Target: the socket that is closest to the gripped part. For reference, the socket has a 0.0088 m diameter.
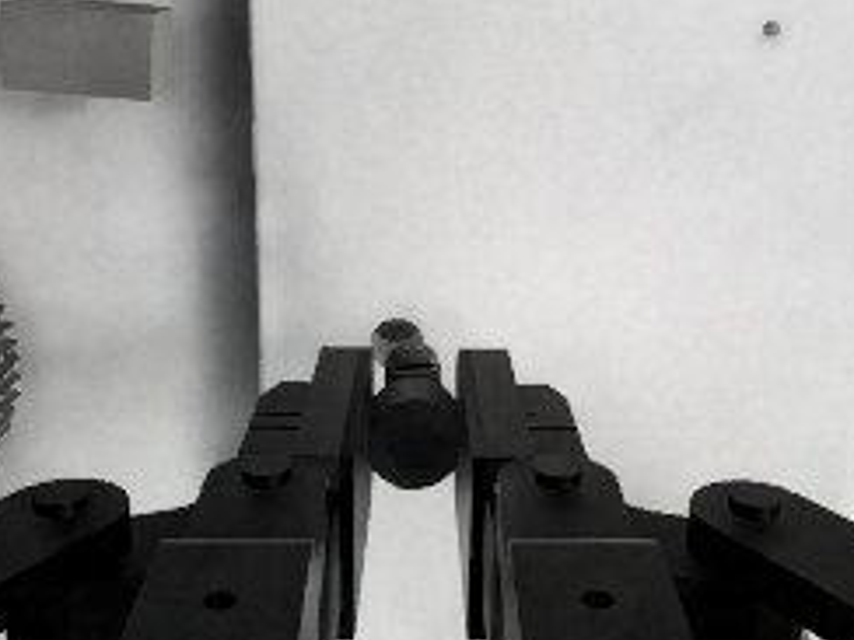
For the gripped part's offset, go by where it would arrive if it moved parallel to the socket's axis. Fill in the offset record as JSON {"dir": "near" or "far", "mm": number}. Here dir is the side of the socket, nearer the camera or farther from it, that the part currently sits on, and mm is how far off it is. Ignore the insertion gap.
{"dir": "near", "mm": 3.3}
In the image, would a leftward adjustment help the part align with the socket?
Yes
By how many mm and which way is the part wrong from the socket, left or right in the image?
2.6 mm right
